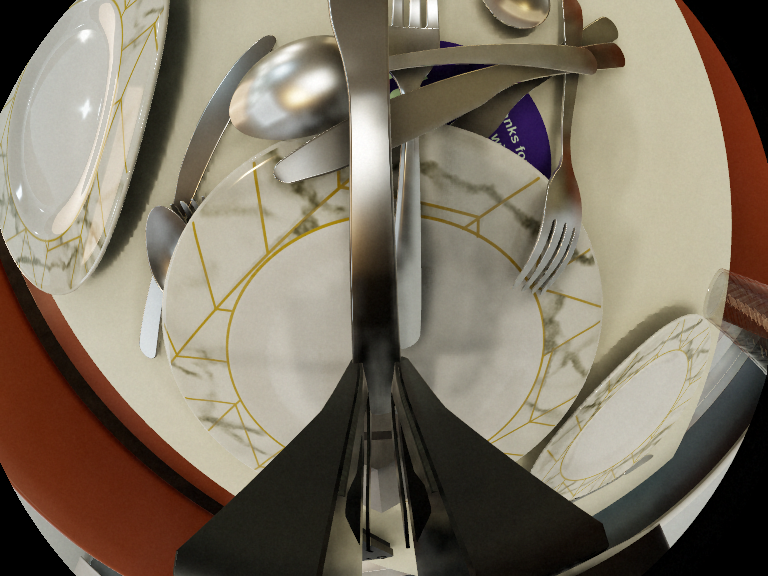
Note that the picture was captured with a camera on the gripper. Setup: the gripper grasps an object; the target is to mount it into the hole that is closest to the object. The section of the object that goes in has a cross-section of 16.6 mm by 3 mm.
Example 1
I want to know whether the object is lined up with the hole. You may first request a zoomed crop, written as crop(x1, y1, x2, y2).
crop(260, 260, 490, 490)
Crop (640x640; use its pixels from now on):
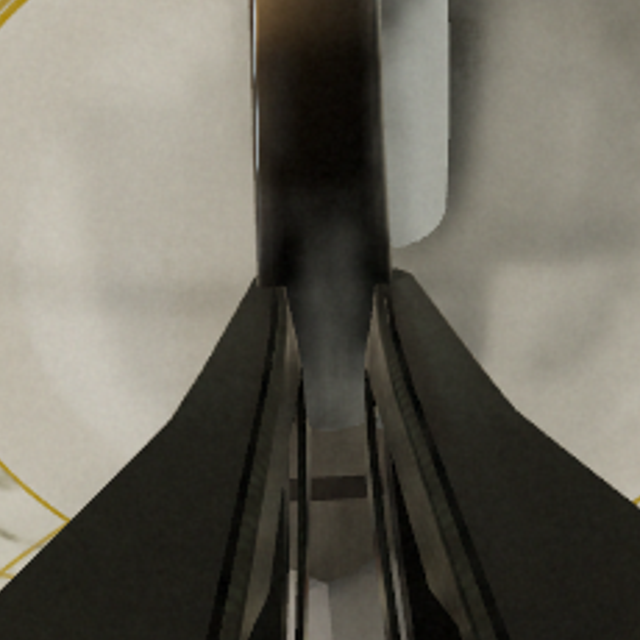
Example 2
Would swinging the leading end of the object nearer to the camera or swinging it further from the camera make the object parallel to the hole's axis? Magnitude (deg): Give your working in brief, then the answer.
If it were straight, the object would be seen about 44° from end-on
It's seen about 41° from end-on
Its rear end leans 44 - 41 = 3° nearer to the camera, so its leading end points further from the camera
Final answer: 3° nearer
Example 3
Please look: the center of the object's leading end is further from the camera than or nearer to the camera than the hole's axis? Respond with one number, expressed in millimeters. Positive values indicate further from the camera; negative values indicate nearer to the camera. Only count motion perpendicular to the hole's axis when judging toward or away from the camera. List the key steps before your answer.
Leading end at [332, 422], hole at [322, 488]
Gap along the axis ≈ 15.7 mm
Pushed straight in, it lands at [336, 492]
Its miss has a component of 4.6 px nearer to the camera
Scale that way ≈ 5.02 px/mm
Offset = 4.6 / 5.02 = 0.9 mm
Final answer: -0.9
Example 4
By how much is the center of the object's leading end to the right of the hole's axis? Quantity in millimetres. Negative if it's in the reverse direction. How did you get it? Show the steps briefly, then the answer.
Leading end at [332, 422], hole at [322, 488]
Gap along the axis ≈ 15.7 mm
Pushed straight in, it lands at [336, 492]
Its miss has a component of 13.4 px to the right
Scale that way ≈ 6.73 px/mm
Offset = 13.4 / 6.73 = 2.0 mm
Final answer: +2.0
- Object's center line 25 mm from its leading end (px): [324, 283]
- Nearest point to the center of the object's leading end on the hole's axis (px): [317, 418]
